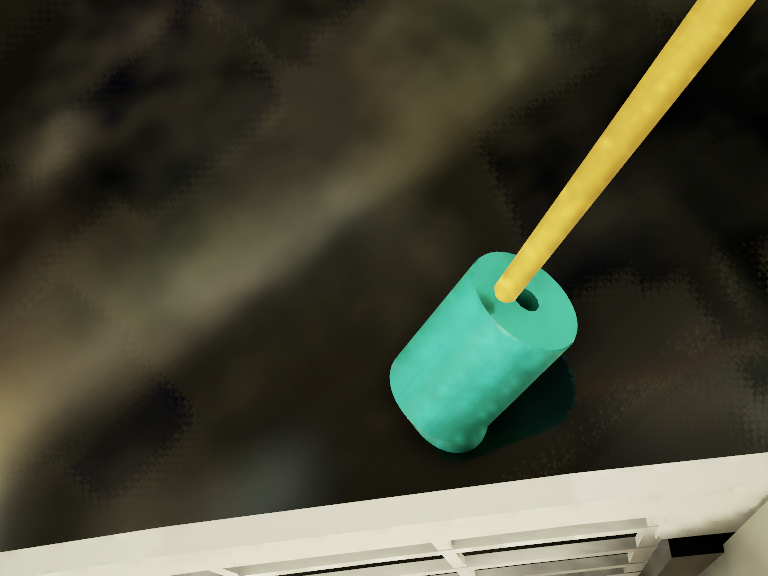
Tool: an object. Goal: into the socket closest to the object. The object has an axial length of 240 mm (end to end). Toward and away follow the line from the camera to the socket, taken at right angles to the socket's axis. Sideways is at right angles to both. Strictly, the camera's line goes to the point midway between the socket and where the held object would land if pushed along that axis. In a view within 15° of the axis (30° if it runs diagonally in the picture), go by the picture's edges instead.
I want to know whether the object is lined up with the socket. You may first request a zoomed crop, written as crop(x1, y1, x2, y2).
crop(390, 160, 610, 380)
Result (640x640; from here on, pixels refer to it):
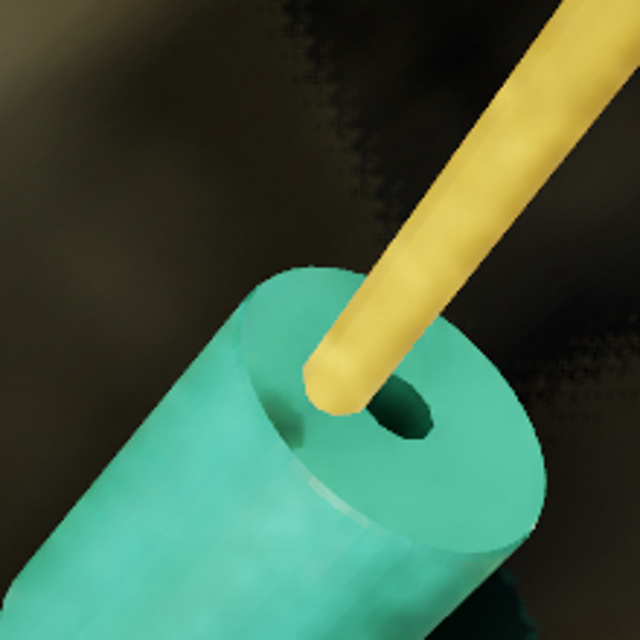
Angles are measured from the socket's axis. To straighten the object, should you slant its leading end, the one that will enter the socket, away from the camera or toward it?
toward
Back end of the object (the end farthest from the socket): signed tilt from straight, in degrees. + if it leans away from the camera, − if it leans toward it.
-9°
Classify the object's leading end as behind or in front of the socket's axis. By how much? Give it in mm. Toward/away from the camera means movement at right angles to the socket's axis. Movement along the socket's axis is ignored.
In front, 9.4 mm
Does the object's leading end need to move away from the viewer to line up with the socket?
Yes
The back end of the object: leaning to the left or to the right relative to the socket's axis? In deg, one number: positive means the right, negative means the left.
-3
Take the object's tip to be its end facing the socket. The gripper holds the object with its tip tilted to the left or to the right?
The tip is tilted to the right.
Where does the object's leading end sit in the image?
(329, 393)
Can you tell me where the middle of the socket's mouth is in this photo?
(396, 404)
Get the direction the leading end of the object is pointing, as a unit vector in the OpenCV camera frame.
[-0.34, 0.58, 0.74]
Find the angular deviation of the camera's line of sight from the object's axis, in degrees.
46°
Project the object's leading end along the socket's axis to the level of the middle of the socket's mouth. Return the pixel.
(298, 428)
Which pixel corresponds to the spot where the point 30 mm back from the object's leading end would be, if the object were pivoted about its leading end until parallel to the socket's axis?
(618, 67)
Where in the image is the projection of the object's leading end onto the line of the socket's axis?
(427, 370)
